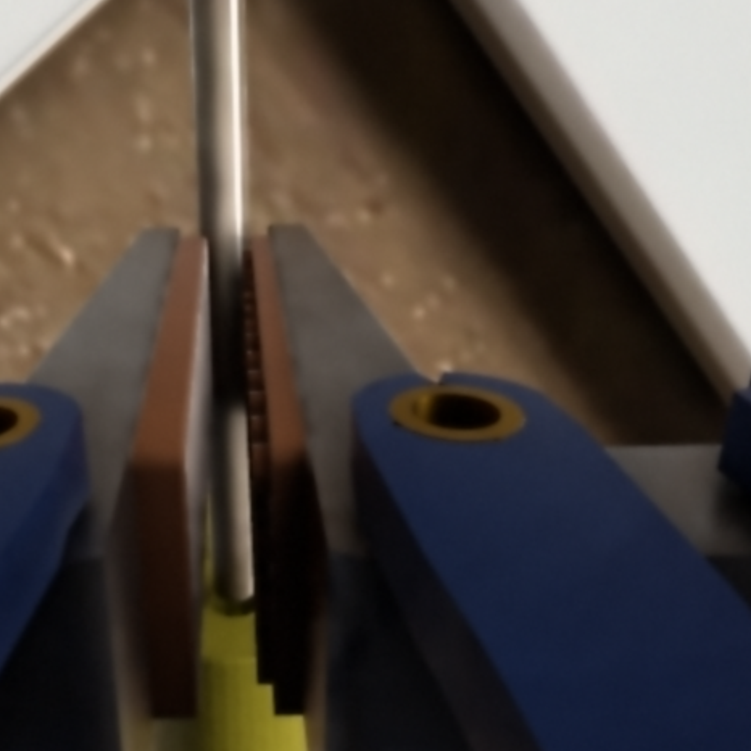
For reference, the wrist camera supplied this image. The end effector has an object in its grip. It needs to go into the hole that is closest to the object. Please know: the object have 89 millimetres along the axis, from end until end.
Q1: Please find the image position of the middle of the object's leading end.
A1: [234, 590]
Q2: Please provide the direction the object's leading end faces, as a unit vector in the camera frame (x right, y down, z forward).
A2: [0.03, 0.94, 0.33]
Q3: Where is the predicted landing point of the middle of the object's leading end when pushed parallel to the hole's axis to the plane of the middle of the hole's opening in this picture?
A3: [234, 602]
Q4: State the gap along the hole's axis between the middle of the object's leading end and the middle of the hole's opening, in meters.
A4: 0.0018 m
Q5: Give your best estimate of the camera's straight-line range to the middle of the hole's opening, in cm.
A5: 12.0 cm
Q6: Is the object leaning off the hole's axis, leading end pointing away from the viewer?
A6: yes
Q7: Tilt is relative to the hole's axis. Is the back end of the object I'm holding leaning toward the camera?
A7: Yes.
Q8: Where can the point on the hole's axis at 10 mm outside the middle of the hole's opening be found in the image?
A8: [232, 534]
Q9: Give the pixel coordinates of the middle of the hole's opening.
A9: [235, 602]
